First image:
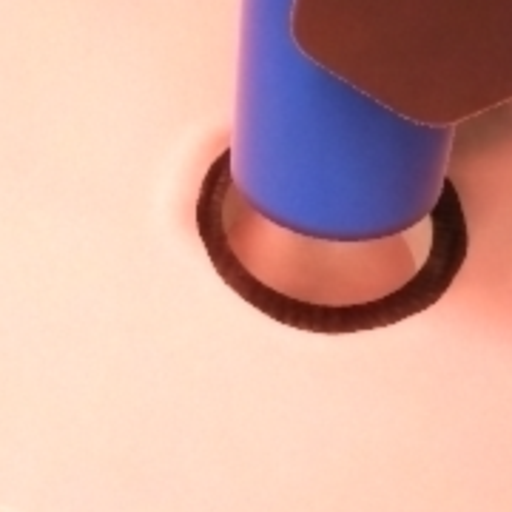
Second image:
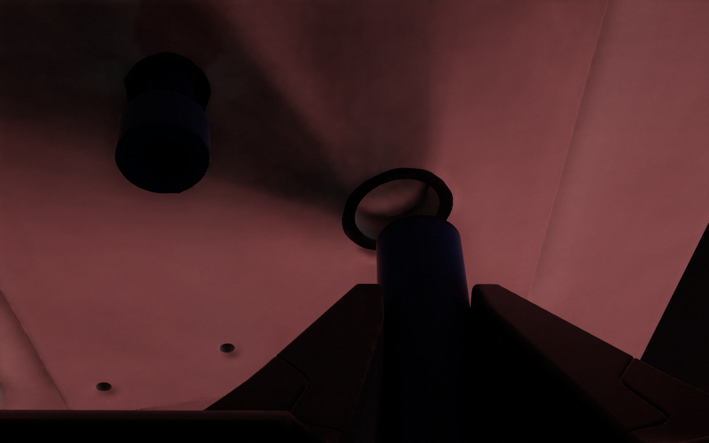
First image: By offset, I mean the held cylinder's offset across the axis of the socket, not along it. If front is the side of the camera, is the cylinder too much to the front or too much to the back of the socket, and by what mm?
Too much to the front, 2.0 mm.
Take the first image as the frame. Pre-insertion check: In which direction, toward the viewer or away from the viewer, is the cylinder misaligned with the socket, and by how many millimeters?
Toward the viewer, 2.0 mm
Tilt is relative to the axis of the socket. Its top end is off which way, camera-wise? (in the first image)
Away from the camera.
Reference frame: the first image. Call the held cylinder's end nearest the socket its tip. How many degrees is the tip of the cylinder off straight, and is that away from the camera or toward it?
10°, toward the camera
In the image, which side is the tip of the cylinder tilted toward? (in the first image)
Right
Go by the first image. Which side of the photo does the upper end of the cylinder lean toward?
The left.
